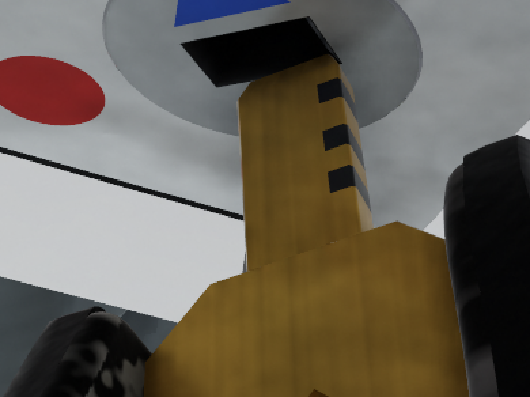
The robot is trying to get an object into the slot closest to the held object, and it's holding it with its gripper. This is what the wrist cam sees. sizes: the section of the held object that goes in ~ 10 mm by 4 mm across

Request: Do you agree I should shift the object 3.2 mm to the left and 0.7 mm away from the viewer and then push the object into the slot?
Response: No. Tilt the object's tail end 9° to the left and 15° away from the viewer, pivoting on its leading end. Roll it 2° anticlockwise, as seen from its tail end. Then make that move, and guide it straight in.
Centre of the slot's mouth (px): (261, 53)
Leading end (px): (292, 74)
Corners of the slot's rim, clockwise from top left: (189, 46), (305, 21), (333, 60), (219, 82)
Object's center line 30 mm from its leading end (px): (318, 327)
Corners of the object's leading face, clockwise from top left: (241, 79), (331, 46), (344, 68), (254, 101)
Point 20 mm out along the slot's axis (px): (232, 240)
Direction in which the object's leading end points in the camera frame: [-0.06, -0.67, 0.74]
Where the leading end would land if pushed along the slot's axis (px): (295, 53)
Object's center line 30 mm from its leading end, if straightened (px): (252, 375)
